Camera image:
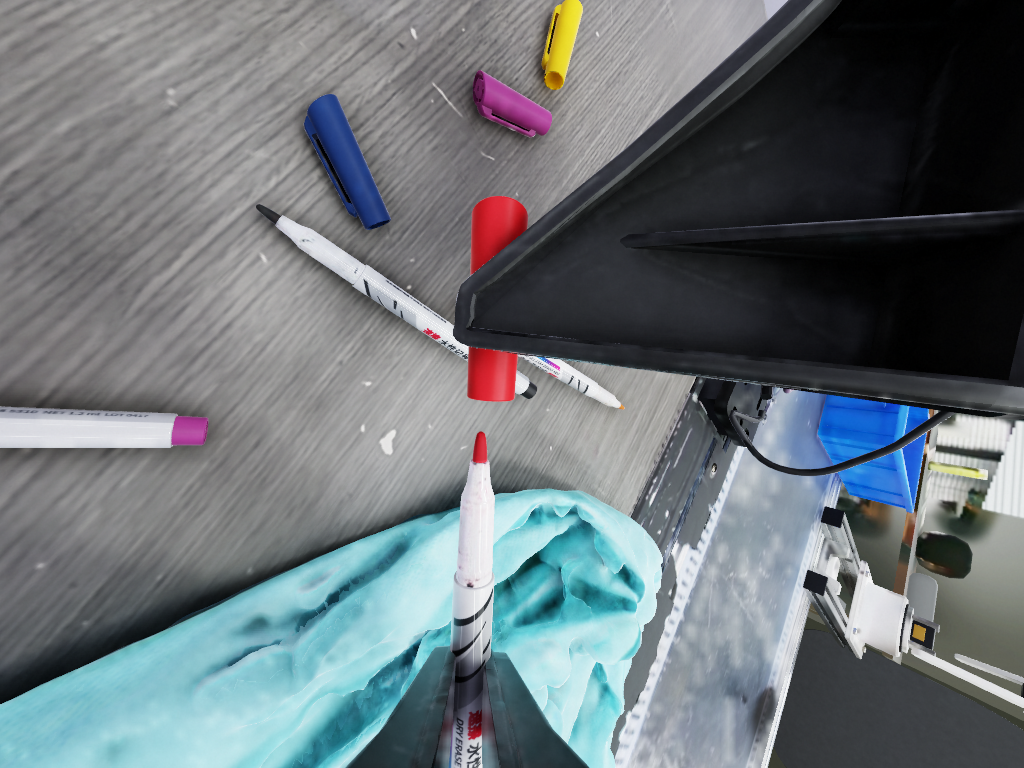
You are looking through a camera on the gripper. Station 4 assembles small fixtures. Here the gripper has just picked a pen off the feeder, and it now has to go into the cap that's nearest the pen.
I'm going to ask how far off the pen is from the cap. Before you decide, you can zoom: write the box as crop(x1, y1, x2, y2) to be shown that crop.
crop(410, 360, 600, 550)
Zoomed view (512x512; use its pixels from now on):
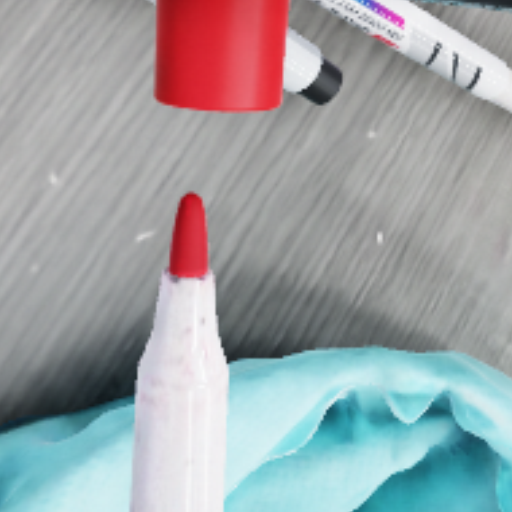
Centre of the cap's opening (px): (217, 102)
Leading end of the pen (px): (191, 193)
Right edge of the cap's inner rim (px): (271, 105)
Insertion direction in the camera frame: [0.06, -0.99, -0.10]
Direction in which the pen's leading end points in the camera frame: [0.06, -0.99, -0.09]
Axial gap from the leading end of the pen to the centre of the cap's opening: 8 mm
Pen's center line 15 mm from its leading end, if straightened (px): (183, 358)
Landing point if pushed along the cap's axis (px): (196, 98)

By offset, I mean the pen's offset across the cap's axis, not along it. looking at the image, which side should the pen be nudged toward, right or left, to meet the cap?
right

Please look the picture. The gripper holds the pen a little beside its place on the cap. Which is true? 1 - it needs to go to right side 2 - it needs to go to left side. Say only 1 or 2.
1

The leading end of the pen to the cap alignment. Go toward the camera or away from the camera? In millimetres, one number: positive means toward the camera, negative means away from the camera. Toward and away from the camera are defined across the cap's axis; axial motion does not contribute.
2

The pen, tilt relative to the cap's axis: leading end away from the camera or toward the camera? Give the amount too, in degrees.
0°
